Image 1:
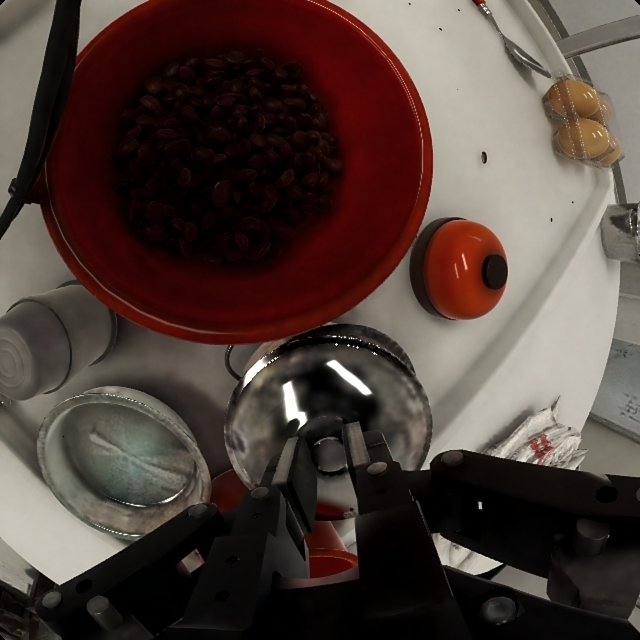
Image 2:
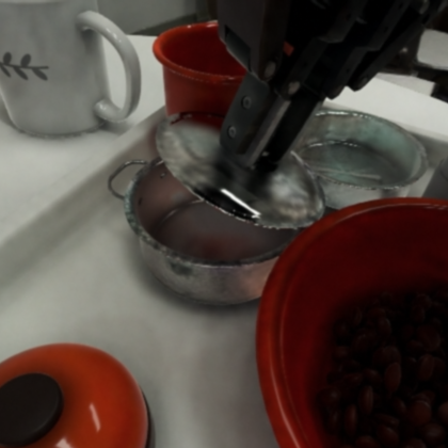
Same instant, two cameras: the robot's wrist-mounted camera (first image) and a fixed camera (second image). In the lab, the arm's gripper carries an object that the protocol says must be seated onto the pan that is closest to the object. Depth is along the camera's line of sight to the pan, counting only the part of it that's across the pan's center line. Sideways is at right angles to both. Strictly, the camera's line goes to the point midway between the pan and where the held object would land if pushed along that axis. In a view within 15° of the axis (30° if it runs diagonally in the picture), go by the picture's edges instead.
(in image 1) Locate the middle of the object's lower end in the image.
(329, 440)
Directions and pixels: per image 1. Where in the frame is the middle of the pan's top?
(336, 423)
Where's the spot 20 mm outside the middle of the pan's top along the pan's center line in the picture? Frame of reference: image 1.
(354, 443)
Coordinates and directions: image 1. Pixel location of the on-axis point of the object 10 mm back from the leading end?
(330, 452)
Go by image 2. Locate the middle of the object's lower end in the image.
(245, 165)
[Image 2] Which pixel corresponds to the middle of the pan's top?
(222, 195)
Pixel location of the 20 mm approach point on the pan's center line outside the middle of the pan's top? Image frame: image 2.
(223, 163)
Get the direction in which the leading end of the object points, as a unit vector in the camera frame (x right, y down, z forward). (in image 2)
[-0.42, 0.70, 0.58]
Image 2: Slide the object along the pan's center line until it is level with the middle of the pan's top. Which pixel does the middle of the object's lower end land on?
(243, 193)
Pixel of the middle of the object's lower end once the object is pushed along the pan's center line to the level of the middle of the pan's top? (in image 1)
(315, 421)
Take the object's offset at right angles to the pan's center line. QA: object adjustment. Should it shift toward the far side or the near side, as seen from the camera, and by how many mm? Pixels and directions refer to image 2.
Near side, 2.3 mm
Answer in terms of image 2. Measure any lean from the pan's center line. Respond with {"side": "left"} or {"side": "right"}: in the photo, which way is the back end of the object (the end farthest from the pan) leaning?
{"side": "right"}
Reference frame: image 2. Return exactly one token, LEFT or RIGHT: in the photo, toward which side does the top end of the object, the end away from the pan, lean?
RIGHT
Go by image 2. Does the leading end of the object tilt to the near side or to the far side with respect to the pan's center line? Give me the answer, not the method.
near side
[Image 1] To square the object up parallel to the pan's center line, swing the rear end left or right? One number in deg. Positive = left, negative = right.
-13
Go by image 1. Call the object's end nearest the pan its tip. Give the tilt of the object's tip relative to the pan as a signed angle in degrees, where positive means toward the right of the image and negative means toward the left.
+13°
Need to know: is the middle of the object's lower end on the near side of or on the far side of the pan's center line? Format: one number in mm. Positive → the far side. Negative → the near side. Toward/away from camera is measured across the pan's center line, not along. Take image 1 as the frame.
-8.5
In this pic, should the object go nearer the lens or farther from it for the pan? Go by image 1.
Farther
